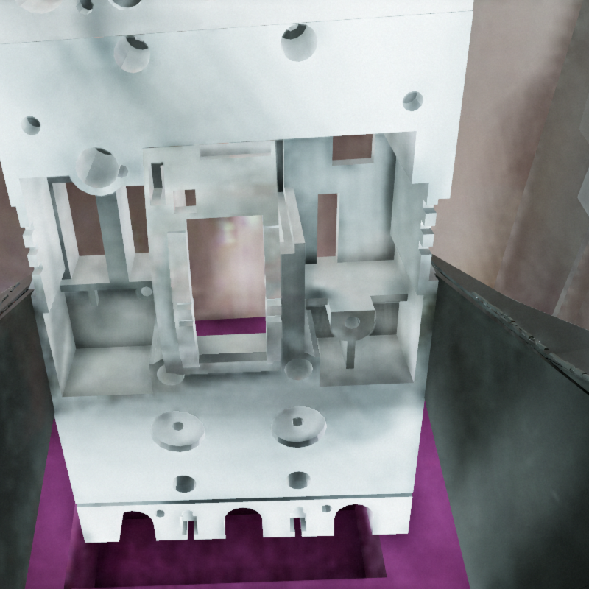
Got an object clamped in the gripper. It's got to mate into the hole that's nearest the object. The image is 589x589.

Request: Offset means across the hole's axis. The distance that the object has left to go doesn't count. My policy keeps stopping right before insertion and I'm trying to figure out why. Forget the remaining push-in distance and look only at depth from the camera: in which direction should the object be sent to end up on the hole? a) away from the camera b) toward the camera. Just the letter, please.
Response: b
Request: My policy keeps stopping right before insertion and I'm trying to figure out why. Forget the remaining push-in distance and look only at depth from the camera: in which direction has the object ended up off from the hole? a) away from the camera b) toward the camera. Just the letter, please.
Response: a
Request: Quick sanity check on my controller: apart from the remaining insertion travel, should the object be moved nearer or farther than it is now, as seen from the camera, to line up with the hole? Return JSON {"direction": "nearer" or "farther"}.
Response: {"direction": "nearer"}
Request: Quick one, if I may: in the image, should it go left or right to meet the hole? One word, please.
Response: left
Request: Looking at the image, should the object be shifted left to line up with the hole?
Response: Yes
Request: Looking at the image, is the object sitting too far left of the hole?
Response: No
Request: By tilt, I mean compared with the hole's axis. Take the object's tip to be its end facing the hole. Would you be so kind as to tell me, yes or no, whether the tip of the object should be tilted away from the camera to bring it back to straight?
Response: Yes
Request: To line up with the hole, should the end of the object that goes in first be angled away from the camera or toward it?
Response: away
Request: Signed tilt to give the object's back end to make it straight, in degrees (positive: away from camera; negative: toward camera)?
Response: -13°
